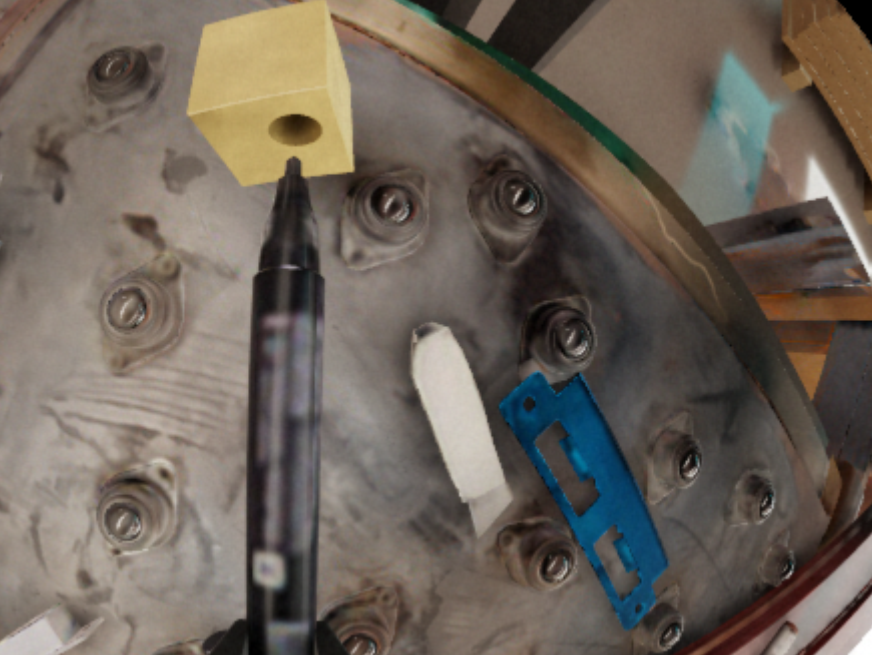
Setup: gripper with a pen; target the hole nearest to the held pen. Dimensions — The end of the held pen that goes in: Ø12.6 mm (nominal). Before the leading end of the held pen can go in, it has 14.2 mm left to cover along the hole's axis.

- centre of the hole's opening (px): (295, 130)
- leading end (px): (293, 157)
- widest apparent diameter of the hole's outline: 54 px
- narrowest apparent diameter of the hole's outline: 32 px
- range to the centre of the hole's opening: 12.7 cm
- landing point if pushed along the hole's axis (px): (295, 112)
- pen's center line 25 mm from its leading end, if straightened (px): (291, 253)

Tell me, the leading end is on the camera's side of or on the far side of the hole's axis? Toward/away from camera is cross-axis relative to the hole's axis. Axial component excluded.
camera's side

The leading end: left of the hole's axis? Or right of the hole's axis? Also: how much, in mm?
0.1 mm left

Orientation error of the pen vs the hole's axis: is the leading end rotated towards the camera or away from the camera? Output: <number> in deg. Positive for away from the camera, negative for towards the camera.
-3
